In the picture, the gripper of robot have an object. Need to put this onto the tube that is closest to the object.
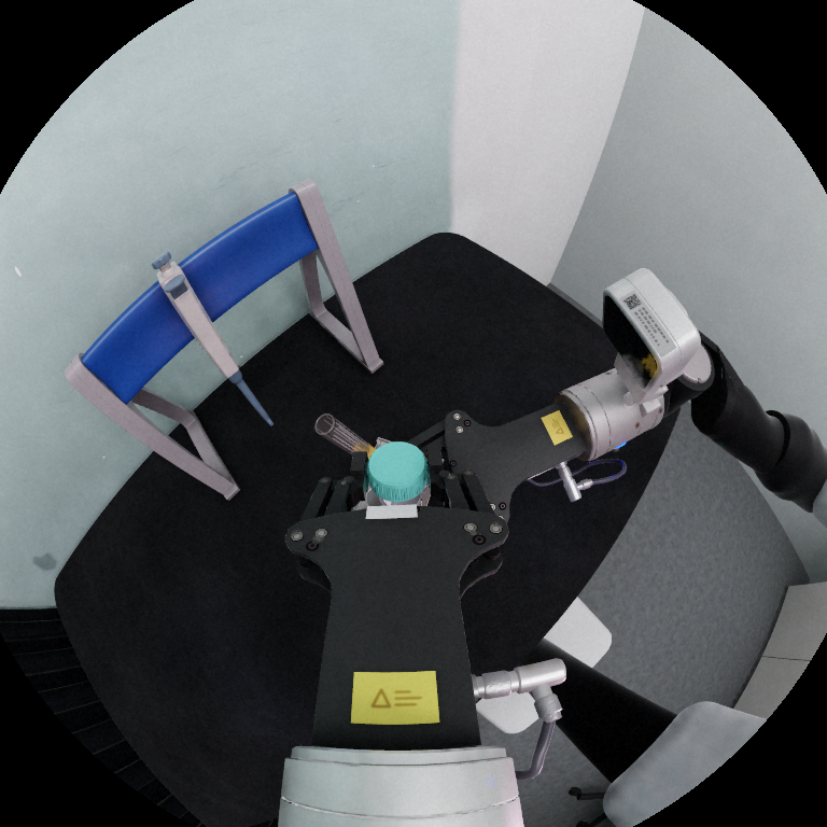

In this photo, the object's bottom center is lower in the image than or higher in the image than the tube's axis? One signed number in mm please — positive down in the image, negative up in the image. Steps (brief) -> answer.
Bottom at (398, 477), tube at (400, 491)
Gap along the axis ≈ 19.9 mm
Pushed straight on, it lands at (399, 483)
Its miss has a component of 8.2 px up in the image
Scale that way ≈ 1.54 px/mm
Offset = 8.2 / 1.54 = 5.3 mm
Answer: -5.3

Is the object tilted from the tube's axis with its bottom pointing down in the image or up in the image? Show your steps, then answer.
Bottom at (398, 477)
10 mm back along its center line: (397, 466)
If it were straight, that would be at (397, 473)
The difference has a component of 7.1 px up in the image
At about 1.76 px/mm, that's 7.1 / 1.76 = 4.0 mm
Its rear end leans asin(4.0 / 10) = 24° that way, so its bottom points down in the image
Answer: Down
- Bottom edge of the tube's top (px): (399, 513)
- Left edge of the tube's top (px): (377, 491)
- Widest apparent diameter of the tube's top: 44 px
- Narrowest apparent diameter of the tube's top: 43 px
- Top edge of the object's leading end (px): (399, 454)
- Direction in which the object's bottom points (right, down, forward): [0.03, 0.73, 0.68]
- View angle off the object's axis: 36°
